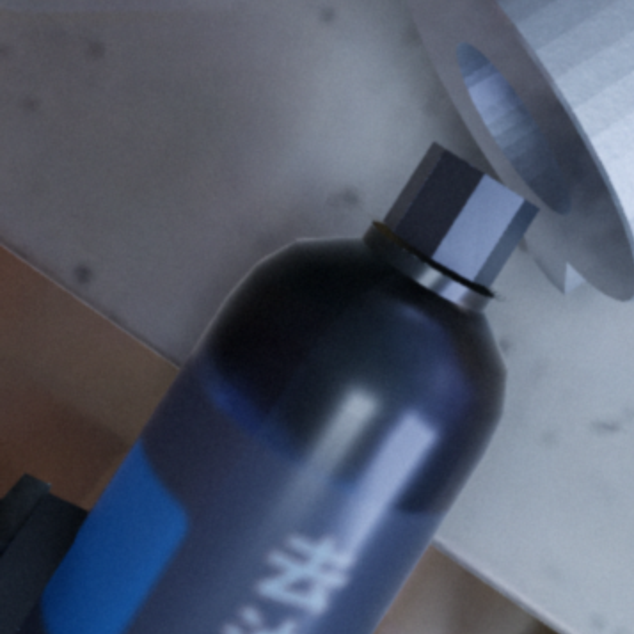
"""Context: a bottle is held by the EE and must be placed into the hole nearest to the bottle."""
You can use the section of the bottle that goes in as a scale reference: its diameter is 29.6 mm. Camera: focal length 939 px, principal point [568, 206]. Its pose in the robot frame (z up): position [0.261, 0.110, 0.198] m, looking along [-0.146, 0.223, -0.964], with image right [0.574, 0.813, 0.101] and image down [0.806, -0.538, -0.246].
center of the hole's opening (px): [512, 131]
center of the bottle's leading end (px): [487, 175]
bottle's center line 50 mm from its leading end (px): [324, 429]
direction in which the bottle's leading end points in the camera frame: [0.54, -0.84, 0.02]
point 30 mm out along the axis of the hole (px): [349, 234]
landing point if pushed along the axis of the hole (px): [515, 156]
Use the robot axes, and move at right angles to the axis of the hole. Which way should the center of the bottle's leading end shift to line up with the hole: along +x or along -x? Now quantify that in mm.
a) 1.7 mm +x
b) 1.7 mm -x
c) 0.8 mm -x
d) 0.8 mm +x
b
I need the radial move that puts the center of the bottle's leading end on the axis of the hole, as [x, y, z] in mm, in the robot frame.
[-1.7, 0.0, 9.1]
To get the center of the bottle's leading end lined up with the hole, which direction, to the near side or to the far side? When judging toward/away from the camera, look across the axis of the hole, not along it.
near side
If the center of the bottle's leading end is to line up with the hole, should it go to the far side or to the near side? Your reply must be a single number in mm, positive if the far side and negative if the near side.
-8.5
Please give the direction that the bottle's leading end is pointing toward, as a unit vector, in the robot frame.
[-0.37, 0.89, 0.25]
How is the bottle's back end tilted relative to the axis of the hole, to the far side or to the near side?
far side
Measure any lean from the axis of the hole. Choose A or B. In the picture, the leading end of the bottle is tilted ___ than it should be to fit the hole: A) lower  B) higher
B
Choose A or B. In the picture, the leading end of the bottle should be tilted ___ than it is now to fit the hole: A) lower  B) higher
A
